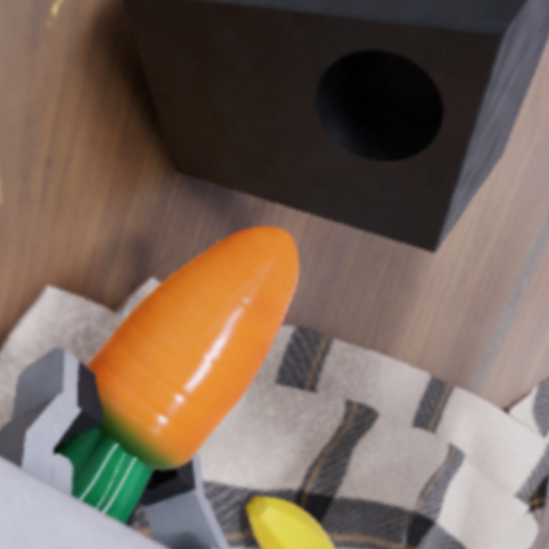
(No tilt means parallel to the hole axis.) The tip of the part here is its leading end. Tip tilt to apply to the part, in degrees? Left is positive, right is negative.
+4°
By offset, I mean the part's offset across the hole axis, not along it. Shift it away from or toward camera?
Toward
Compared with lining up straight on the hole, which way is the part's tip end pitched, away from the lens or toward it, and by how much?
Toward the lens, 11°
